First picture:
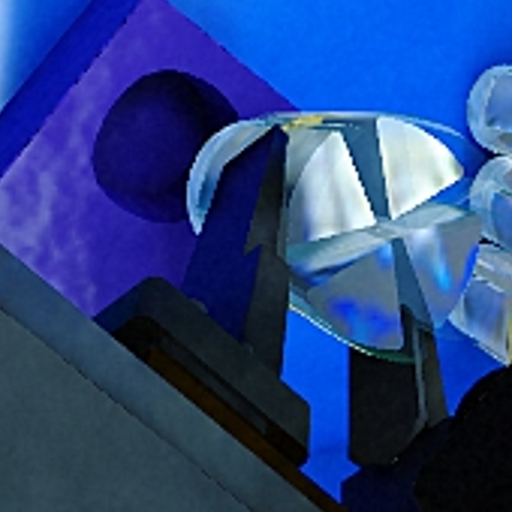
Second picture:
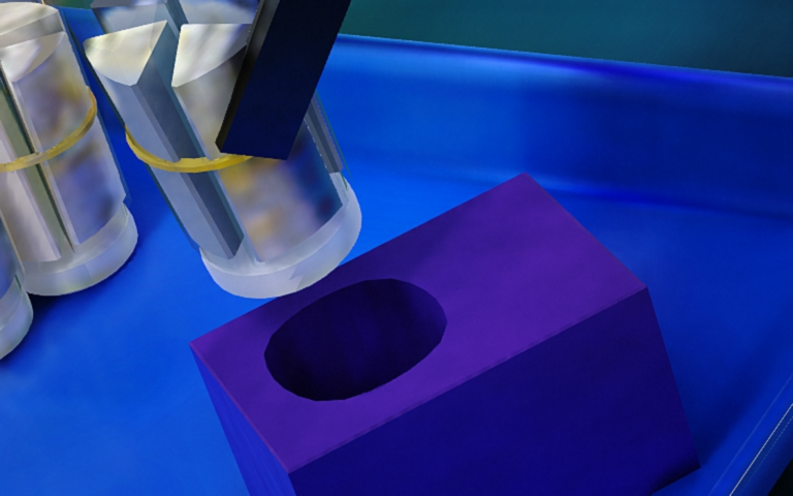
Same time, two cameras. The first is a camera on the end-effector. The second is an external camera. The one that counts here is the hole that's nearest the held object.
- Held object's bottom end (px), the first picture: (251, 189)
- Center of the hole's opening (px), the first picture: (170, 146)
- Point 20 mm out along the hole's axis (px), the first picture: (194, 162)
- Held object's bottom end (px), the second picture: (286, 242)
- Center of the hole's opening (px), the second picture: (355, 338)
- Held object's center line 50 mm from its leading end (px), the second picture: (205, 78)
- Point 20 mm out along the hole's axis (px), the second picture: (329, 267)
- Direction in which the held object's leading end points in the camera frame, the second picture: [0.32, 0.69, 0.65]
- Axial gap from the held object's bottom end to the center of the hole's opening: 19 mm
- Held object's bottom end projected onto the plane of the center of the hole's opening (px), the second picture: (310, 307)
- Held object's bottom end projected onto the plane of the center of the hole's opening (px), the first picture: (225, 173)
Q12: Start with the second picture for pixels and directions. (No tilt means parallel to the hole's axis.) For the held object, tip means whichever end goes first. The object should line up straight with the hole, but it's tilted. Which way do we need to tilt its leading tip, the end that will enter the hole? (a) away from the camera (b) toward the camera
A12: b
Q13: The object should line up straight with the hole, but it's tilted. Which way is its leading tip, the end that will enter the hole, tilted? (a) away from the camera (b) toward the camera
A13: a
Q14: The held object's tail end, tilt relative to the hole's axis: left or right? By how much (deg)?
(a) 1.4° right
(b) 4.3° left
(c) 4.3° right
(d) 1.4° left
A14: b
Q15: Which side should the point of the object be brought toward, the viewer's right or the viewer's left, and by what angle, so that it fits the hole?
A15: The viewer's left, 4.3°
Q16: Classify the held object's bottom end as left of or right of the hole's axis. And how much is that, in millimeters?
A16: Left, 7 mm
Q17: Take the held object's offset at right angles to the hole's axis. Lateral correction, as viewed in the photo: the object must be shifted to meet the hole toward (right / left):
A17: Right
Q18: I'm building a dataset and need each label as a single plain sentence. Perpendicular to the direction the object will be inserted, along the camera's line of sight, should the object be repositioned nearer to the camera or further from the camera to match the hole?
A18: It should be repositioned nearer to the camera.
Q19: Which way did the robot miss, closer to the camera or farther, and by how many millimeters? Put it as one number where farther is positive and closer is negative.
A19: +17 mm
